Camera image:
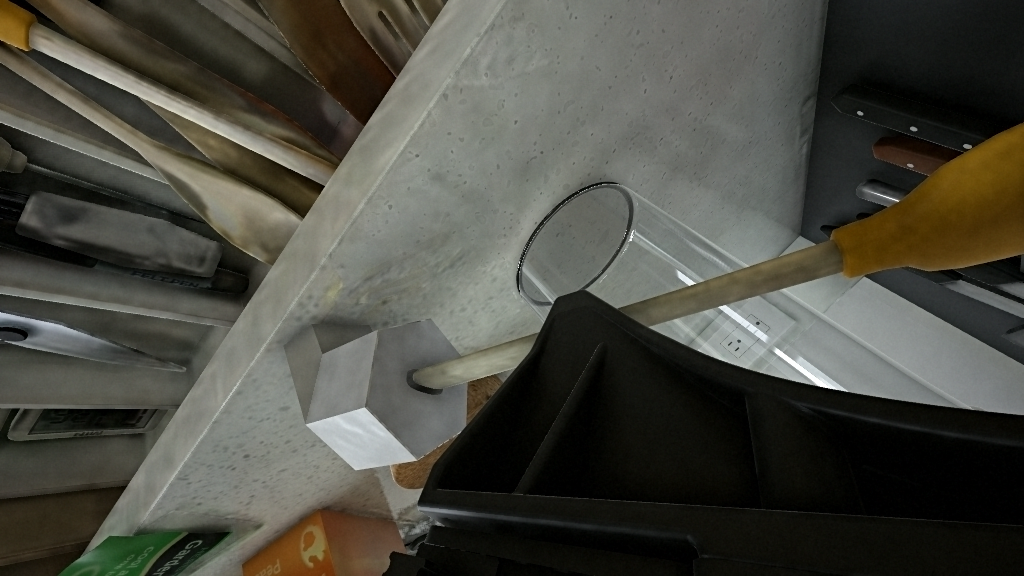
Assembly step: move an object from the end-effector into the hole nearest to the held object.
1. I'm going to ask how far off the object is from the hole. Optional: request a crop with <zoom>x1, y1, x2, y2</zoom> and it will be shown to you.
<zoom>400, 280, 570, 450</zoom>
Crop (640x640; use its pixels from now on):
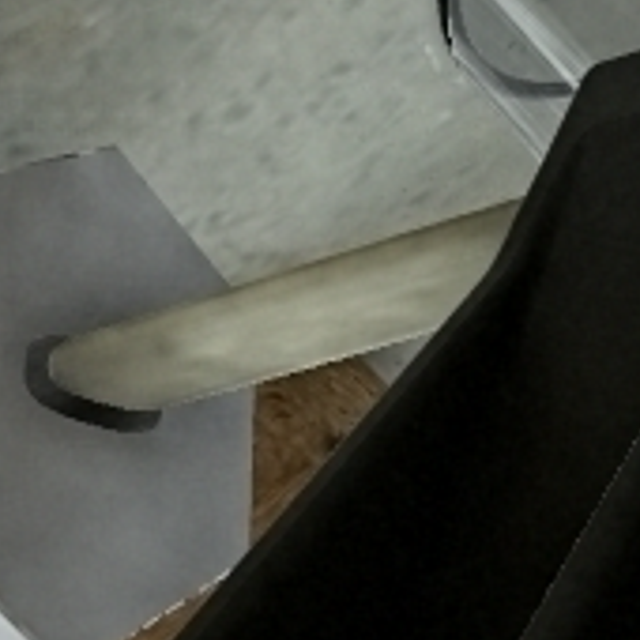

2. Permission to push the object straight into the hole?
Yes. It's lined up and straight, so guide it straight in.

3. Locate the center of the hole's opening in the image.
(96, 385)

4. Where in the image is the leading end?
(96, 381)

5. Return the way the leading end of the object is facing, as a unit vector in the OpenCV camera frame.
[-0.79, 0.33, 0.52]

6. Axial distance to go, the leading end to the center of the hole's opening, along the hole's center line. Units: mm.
0.3 mm

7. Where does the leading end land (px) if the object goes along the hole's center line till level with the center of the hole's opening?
(94, 382)
